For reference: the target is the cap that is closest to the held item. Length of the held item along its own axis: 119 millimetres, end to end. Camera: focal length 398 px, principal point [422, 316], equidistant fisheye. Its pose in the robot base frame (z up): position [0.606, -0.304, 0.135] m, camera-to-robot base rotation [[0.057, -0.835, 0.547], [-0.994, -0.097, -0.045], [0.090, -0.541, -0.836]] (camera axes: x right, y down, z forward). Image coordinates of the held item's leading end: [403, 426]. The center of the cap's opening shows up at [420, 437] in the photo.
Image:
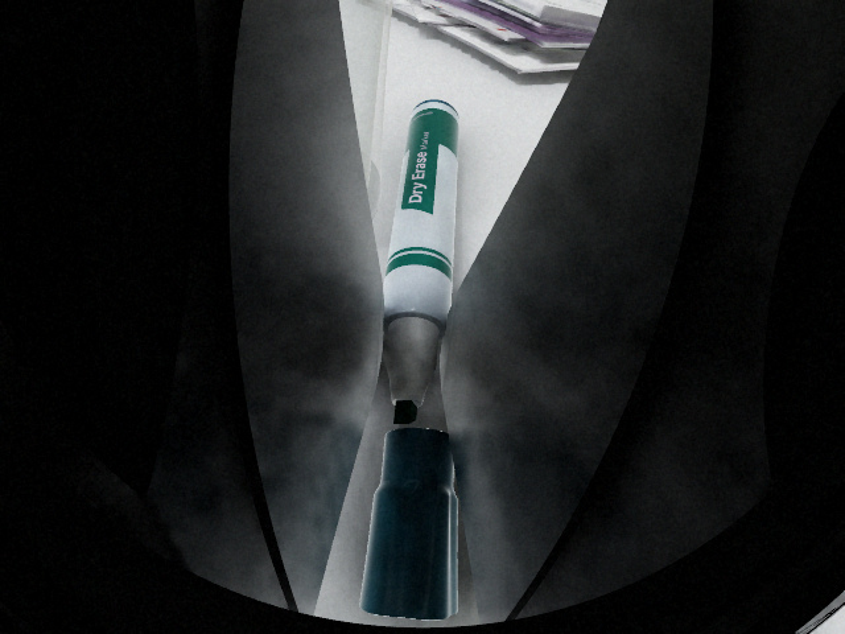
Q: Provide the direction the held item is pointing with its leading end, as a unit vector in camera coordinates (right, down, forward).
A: [-0.07, 0.84, -0.54]
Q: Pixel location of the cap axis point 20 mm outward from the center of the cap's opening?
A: [425, 350]
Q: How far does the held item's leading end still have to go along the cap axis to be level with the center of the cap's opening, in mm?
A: 2.2 mm
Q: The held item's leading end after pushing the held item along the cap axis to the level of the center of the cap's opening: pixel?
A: [402, 436]
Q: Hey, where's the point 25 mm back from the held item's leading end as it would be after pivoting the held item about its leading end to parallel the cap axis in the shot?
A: [412, 322]
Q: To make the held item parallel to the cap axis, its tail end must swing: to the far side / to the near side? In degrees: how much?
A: 0°
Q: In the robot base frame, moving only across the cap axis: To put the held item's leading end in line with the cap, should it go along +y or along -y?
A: -y
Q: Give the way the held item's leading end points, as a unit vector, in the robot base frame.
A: [-1.00, 0.01, -0.01]
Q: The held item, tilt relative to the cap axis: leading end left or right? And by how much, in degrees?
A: left, 1°
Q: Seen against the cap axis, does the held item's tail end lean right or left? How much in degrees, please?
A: right, 1°
